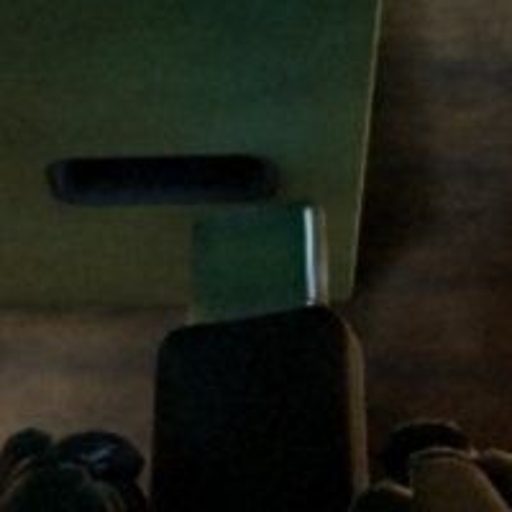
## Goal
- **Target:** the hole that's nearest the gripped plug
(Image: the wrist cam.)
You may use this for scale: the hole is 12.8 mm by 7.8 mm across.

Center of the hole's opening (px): [163, 180]
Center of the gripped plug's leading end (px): [257, 210]
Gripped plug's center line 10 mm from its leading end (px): [258, 370]
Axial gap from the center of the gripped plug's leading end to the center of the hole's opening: 3 mm
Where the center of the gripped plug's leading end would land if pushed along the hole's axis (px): [257, 169]
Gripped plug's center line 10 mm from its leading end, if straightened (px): [258, 382]
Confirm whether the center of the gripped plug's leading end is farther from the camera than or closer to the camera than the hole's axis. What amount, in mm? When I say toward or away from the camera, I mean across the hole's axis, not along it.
2 mm closer
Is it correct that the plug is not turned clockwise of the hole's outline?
Yes
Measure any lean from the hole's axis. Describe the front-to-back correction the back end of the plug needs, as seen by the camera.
Leaning away from the camera
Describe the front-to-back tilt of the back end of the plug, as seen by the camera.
Leaning toward the camera
